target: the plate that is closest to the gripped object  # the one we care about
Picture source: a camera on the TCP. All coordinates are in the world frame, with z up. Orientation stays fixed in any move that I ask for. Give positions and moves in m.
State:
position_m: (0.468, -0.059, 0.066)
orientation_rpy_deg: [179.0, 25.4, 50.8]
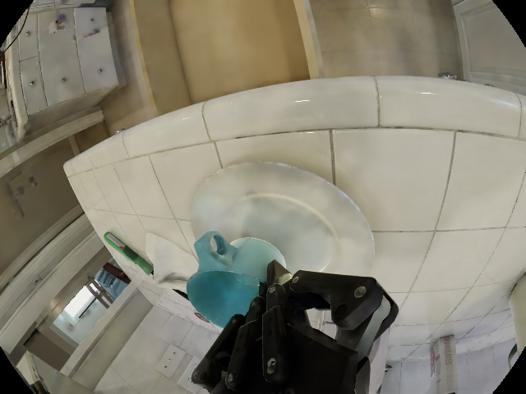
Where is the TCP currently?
(0.468, -0.059, 0.066)
